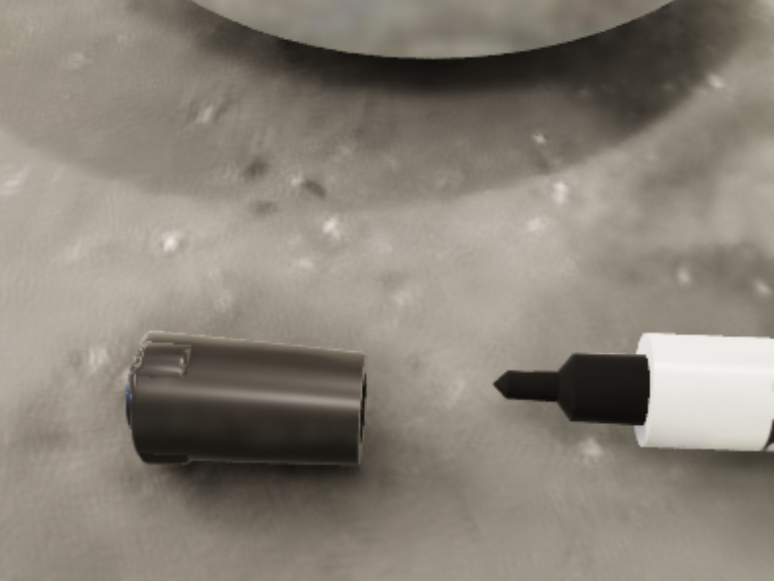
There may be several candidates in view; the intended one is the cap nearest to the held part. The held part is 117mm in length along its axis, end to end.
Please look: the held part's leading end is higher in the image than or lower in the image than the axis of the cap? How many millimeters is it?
4.7 mm higher
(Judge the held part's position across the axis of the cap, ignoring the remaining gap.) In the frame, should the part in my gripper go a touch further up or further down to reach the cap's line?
down
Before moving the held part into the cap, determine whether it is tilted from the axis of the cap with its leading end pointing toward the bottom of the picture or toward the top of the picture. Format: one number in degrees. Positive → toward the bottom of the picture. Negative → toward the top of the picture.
1.5
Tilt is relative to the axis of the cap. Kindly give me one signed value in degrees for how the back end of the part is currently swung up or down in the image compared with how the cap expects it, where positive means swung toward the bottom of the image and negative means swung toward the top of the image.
-1.5°
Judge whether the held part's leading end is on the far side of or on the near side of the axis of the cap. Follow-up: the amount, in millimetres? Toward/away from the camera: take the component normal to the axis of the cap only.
Unclear from this view: somewhere between 15.0 mm to the near side and 5.0 mm to the far side. A closer look or another angle would help.
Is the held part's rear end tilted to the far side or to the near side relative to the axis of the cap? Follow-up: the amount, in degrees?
2.8° to the far side
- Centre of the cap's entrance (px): (362, 408)
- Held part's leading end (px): (492, 383)
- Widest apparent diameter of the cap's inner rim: 75 px
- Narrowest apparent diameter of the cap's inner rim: 4 px
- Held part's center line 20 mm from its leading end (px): (636, 389)
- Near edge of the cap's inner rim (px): (360, 409)
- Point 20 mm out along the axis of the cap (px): (503, 418)
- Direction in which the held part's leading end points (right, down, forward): [-1.00, -0.04, 0.03]
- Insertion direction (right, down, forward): [-0.99, -0.06, 0.08]
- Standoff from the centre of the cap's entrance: 18.0 mm
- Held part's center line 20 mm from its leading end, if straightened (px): (637, 393)
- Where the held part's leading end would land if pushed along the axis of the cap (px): (363, 375)
